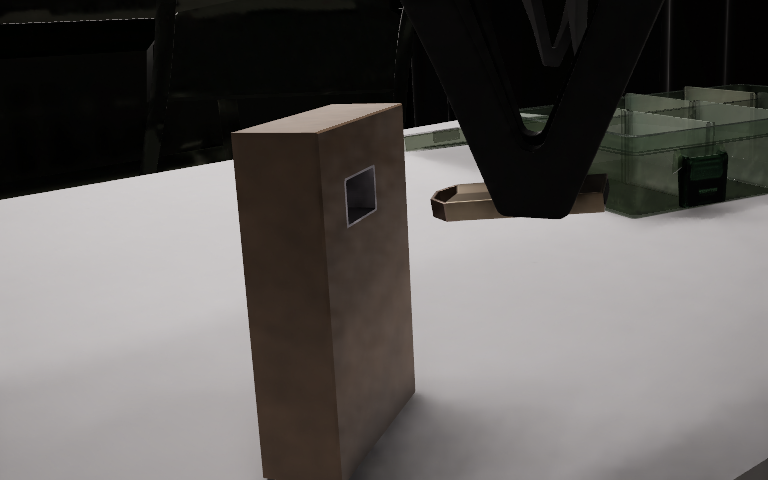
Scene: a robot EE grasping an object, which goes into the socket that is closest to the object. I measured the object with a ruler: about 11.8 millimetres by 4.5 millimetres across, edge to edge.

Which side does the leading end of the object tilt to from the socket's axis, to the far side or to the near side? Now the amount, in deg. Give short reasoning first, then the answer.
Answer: Leading end at (434, 203)
30 mm back along its center line: (570, 195)
If it were straight, that would be at (570, 207)
The difference has a component of 0.2 px to the near side
At about 0.69 px/mm, that's 0.2 / 0.69 = 0.3 mm
Its rear end leans asin(0.3 / 30) = 1° that way, so its leading end points to the far side
Final answer: 1° to the far side
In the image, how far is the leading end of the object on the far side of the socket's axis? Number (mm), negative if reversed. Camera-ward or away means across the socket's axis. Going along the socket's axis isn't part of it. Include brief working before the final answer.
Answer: Leading end at (434, 203), socket at (361, 195)
Gap along the axis ≈ 19.6 mm
Pushed straight in, it lands at (353, 201)
Its miss has a component of 8.2 px to the near side
Scale that way ≈ 1.59 px/mm
Offset = 8.2 / 1.59 = 5.2 mm
Final answer: -5.2
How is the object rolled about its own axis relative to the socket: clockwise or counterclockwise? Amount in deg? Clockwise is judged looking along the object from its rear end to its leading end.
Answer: 9° counterclockwise
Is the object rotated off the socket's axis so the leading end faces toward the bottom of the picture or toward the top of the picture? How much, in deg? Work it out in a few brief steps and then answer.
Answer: Leading end at (434, 203)
30 mm back along its center line: (570, 195)
If it were straight, that would be at (570, 207)
The difference has a component of 12.3 px toward the top of the picture
At about 4.74 px/mm, that's 12.3 / 4.74 = 2.6 mm
Its rear end leans asin(2.6 / 30) = 5° that way, so its leading end points toward the bottom of the picture
Final answer: 5° down
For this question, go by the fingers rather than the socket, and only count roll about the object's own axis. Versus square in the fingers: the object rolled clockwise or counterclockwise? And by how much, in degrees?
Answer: 8° counterclockwise
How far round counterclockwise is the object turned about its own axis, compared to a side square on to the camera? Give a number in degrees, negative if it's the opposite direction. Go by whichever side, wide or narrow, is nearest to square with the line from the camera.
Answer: 21
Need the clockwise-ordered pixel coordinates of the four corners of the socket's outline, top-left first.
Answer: (345, 180), (373, 167), (375, 208), (348, 225)
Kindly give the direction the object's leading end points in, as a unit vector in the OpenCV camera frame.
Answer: [-0.93, 0.05, 0.35]
